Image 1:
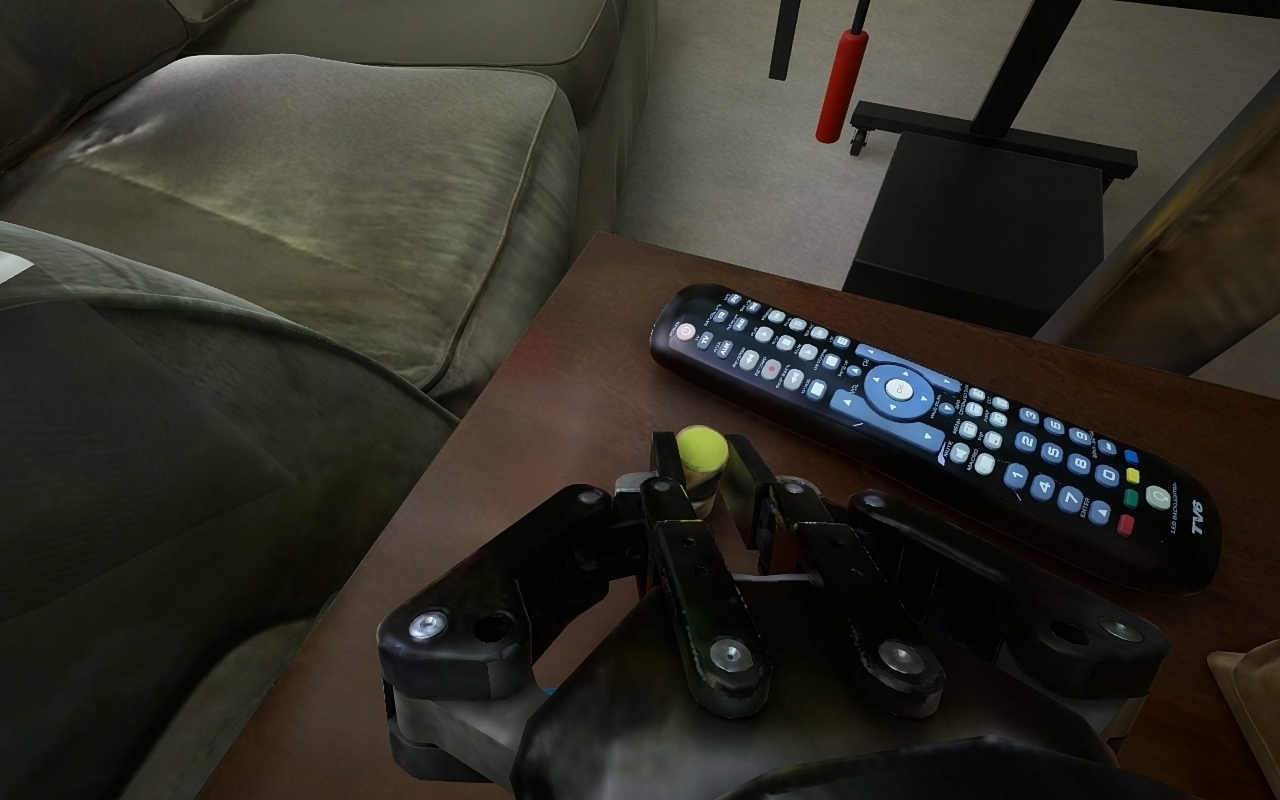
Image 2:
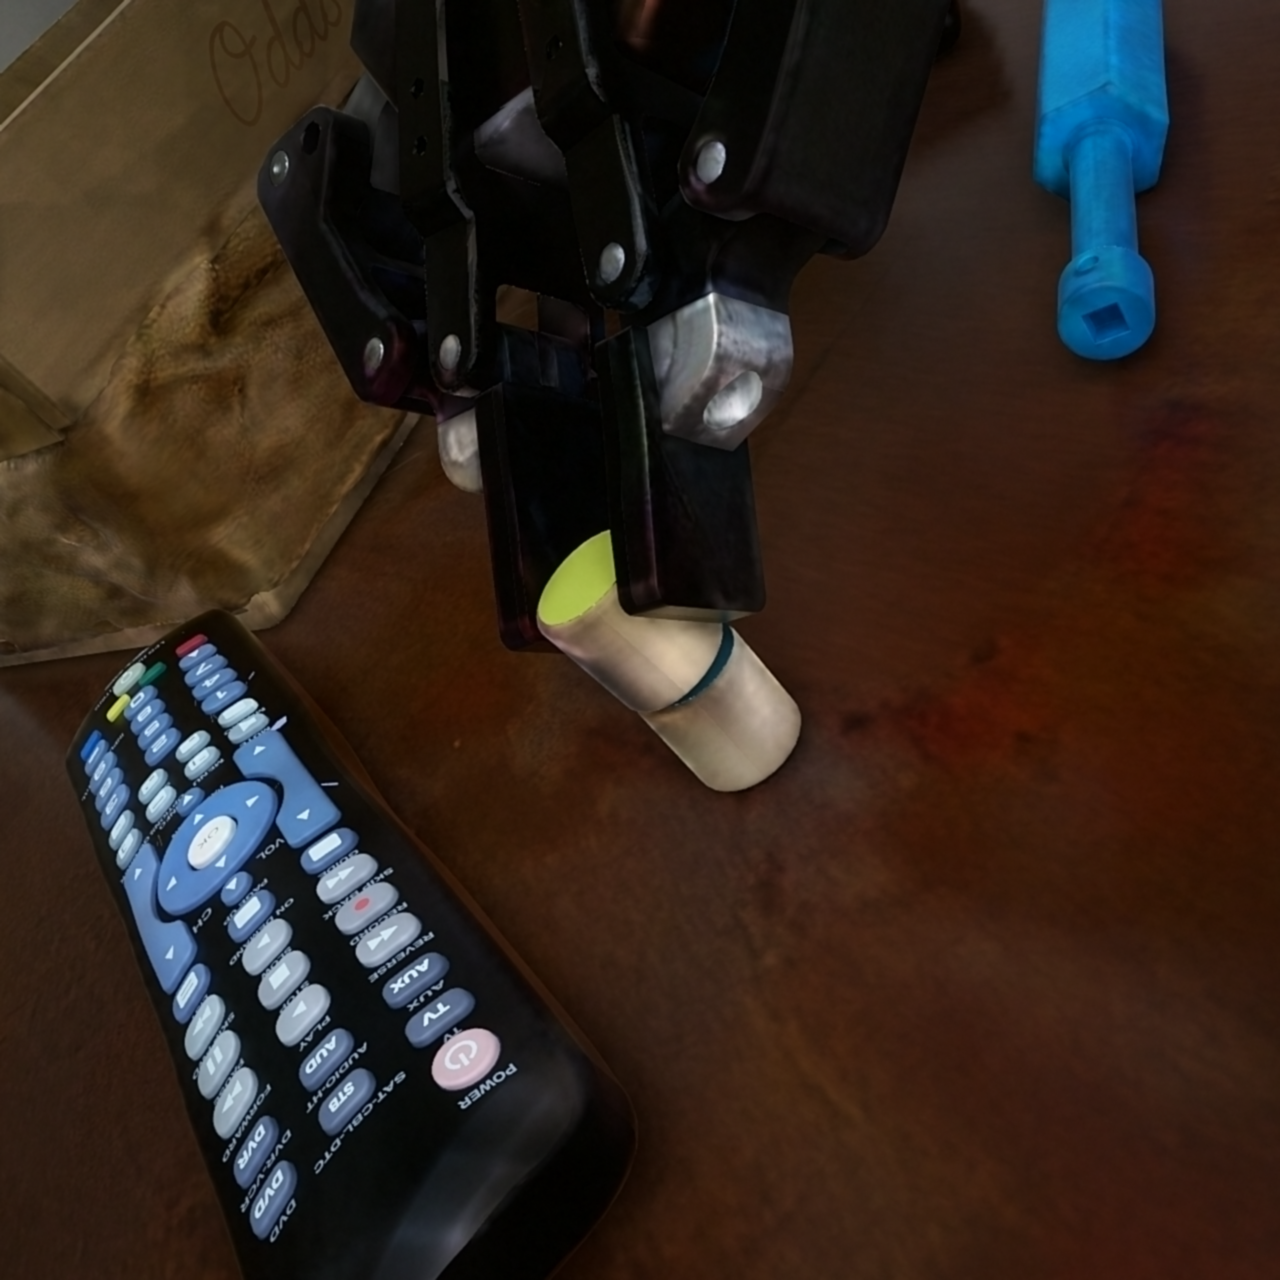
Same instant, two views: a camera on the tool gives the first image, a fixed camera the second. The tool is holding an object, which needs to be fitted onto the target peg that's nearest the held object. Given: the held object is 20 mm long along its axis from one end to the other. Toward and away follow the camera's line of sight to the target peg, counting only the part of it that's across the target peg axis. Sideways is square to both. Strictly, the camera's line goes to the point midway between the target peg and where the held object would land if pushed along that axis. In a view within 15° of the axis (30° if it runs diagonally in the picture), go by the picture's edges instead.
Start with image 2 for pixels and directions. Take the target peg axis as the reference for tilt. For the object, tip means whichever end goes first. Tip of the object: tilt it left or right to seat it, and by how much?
Left by 5°
